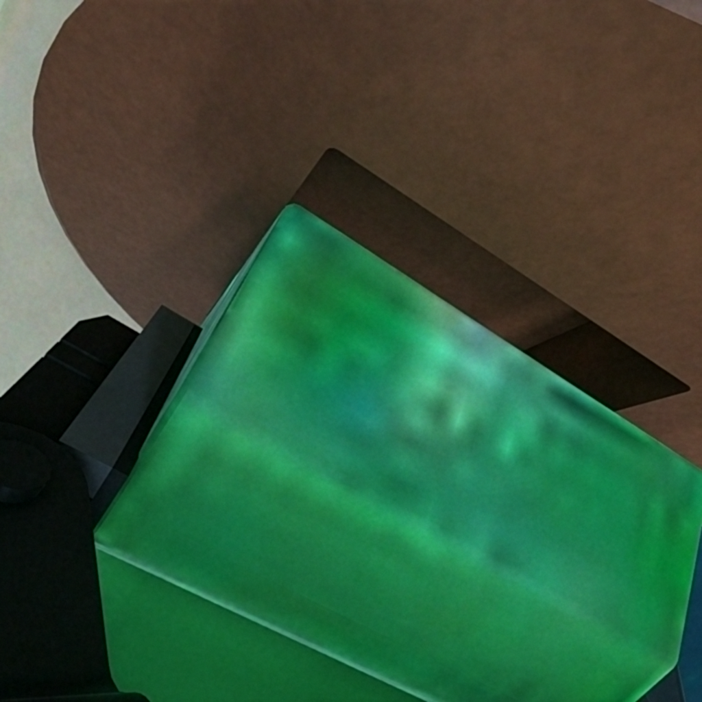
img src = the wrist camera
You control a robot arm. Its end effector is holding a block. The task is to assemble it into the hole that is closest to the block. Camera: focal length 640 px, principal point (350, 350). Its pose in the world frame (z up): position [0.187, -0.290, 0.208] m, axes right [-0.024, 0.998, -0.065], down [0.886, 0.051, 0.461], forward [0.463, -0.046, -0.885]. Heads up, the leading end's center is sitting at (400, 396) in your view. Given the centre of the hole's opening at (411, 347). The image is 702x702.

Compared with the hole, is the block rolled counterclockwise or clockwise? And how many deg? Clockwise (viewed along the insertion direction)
counterclockwise, 1 degree

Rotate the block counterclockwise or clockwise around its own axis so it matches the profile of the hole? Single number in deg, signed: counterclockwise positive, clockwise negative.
-1
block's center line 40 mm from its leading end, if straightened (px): (307, 665)
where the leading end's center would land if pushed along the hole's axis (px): (425, 326)

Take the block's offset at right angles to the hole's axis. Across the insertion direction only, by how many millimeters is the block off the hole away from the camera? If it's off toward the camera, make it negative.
-8.3 mm

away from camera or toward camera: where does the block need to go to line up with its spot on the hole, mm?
away from camera, 8.3 mm

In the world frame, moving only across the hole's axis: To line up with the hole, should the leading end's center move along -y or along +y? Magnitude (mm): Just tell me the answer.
-y, 1.8 mm
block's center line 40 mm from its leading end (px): (291, 659)
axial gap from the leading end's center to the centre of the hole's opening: 13.6 mm
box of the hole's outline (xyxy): [205, 144, 694, 455]

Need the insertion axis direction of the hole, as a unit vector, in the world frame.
[-0.53, 0.27, -0.81]

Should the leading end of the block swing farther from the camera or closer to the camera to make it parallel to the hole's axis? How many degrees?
farther, 3 degrees

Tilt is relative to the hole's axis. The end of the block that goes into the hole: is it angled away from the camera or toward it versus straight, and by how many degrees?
Toward the camera, 3°

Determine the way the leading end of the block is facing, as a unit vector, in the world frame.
[-0.56, 0.33, -0.76]

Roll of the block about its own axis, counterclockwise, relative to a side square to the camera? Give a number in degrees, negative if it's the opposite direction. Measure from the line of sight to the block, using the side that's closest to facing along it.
-21

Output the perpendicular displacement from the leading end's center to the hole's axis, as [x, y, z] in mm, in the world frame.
[6.6, -1.8, -4.9]
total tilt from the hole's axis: 4 degrees
